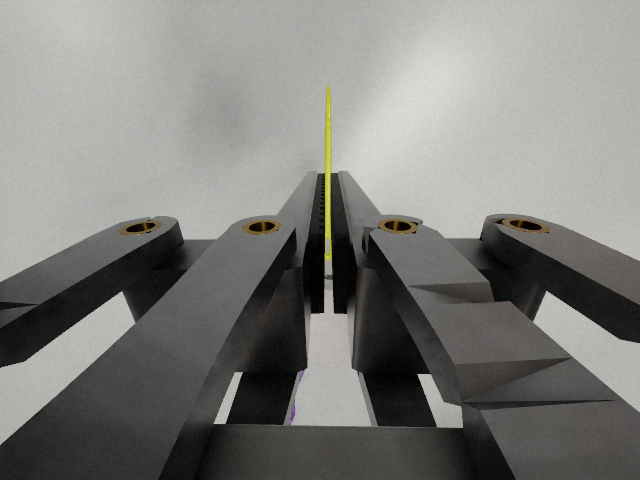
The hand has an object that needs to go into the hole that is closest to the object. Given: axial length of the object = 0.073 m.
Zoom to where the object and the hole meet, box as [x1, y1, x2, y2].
[260, 190, 370, 300]
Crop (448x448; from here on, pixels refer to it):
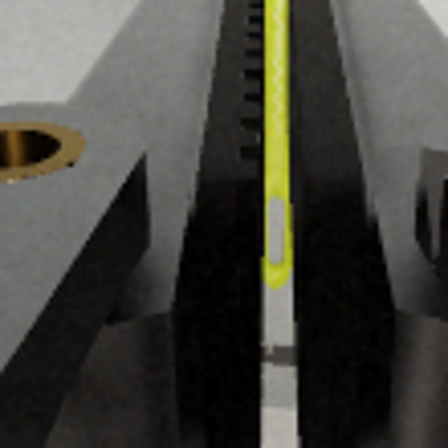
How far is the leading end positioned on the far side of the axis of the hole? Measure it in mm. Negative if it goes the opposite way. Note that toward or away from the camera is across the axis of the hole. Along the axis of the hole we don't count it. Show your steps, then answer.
Leading end at (275, 287), hole at (284, 355)
Gap along the axis ≈ 6.6 mm
Pushed straight in, it lands at (269, 335)
Its miss has a component of 17.2 px away from the camera
Scale that way ≈ 4.54 px/mm
Offset = 17.2 / 4.54 = 3.8 mm
=> 3.8
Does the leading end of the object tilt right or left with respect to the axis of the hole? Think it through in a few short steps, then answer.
Leading end at (275, 287)
30 mm back along its center line: (276, 38)
If it were straight, that would be at (305, 40)
The difference has a component of 29.1 px left
At about 9.49 px/mm, that's 29.1 / 9.49 = 3.1 mm
Its back end leans asin(3.1 / 30) = 6° that way, so its leading end points right
=> Right
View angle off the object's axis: 61°
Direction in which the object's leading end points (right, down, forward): [0.01, 0.91, 0.42]
